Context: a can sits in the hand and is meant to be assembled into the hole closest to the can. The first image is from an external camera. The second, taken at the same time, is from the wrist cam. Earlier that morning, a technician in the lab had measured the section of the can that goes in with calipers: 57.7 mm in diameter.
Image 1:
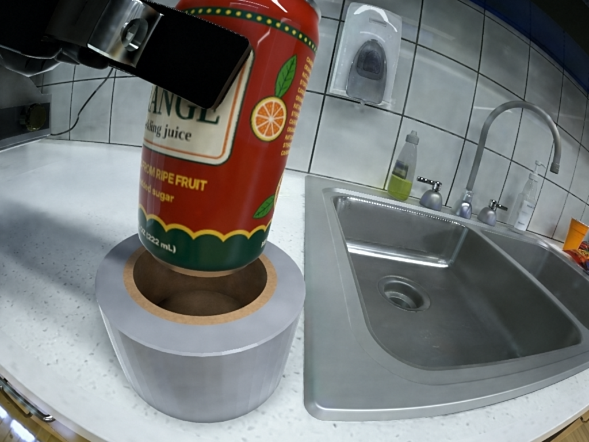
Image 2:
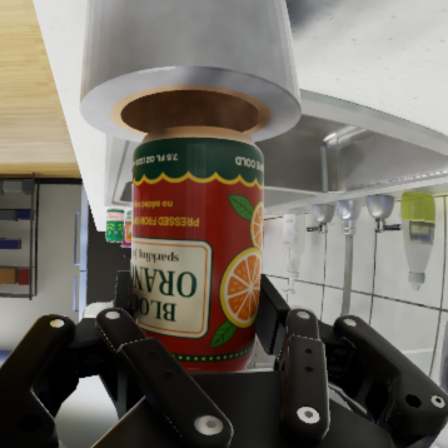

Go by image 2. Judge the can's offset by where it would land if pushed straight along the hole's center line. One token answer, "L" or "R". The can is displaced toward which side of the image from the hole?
R
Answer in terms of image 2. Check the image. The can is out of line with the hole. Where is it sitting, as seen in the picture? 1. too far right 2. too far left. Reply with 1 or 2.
1
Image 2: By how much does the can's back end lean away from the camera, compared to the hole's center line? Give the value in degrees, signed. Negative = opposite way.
4
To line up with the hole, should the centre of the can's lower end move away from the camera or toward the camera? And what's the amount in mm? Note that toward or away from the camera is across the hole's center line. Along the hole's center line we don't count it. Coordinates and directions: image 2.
0 mm
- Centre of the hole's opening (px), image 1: x=200, y=267
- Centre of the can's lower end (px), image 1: x=200, y=245
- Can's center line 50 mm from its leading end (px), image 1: x=217, y=133
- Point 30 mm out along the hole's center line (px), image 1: x=202, y=207
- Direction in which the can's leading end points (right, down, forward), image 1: [-0.25, 0.90, 0.36]
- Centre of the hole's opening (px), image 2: x=190, y=118
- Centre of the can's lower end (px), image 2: x=198, y=139
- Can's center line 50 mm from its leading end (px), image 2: x=196, y=251
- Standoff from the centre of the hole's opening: 10 mm
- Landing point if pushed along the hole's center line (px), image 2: x=197, y=118
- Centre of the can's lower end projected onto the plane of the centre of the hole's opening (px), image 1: x=200, y=264
